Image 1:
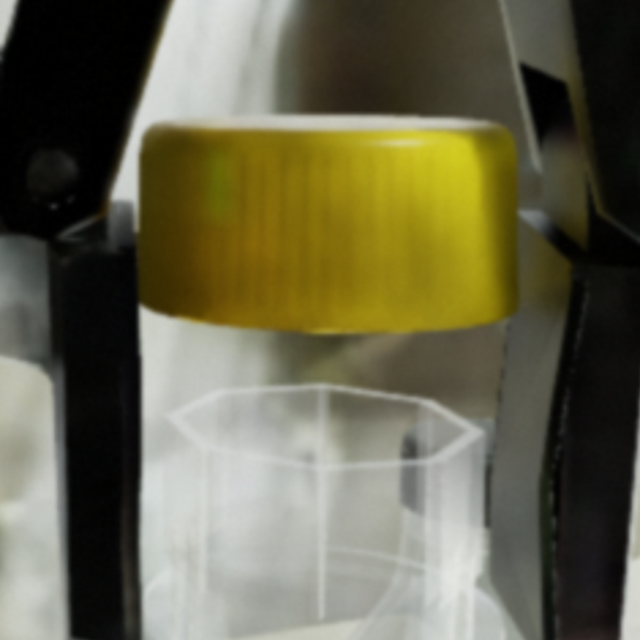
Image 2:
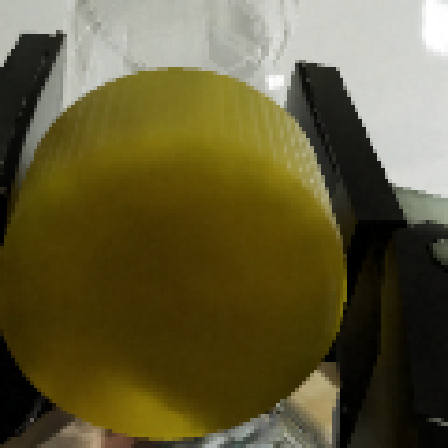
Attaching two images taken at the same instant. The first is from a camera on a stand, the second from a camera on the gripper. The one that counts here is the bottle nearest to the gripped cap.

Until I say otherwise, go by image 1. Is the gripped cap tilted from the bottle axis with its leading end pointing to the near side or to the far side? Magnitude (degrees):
near side, 3 deg
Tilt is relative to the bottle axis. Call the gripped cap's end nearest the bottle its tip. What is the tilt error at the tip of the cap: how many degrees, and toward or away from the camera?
3° toward the camera
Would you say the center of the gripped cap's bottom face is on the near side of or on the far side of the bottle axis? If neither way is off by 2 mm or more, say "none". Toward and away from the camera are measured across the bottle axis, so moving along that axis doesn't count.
none
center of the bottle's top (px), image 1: [322, 422]
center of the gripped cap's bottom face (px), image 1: [323, 303]
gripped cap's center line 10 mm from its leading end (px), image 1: [324, 196]
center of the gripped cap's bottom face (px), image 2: [174, 203]
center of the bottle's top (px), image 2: [174, 155]
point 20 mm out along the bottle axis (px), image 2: [172, 263]
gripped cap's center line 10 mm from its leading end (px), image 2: [174, 259]
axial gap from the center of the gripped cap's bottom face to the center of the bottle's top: 11.1 mm
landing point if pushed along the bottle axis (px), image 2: [175, 150]
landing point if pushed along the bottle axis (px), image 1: [322, 420]
